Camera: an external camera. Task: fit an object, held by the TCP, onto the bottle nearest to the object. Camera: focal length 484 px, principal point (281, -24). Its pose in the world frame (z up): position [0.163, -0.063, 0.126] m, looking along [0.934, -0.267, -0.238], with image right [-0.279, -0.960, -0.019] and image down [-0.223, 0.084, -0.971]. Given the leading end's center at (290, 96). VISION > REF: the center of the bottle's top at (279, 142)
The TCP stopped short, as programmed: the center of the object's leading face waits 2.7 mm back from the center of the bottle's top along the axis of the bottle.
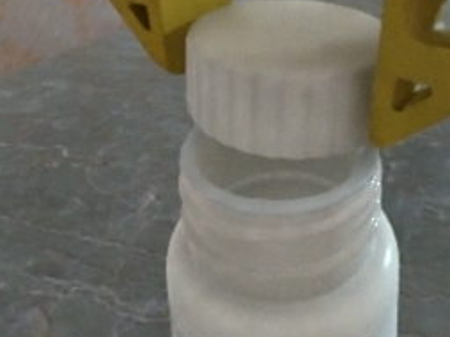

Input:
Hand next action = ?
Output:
Swing the object's top 3° left, pivoting on its leading end. Move the object 2.3 mm left and 12.2 mm closer to the camera. Then push it straight on.
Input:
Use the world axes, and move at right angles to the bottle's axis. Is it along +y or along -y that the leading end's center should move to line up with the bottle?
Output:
+y
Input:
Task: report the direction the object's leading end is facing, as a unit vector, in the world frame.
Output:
[0.03, 0.04, -1.00]
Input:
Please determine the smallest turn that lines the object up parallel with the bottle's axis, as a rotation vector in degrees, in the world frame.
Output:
[-2, 2, 0]
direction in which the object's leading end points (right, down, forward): [-0.03, 0.97, 0.26]
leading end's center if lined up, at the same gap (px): (278, 129)
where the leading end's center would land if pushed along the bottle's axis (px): (290, 108)
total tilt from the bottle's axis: 3°
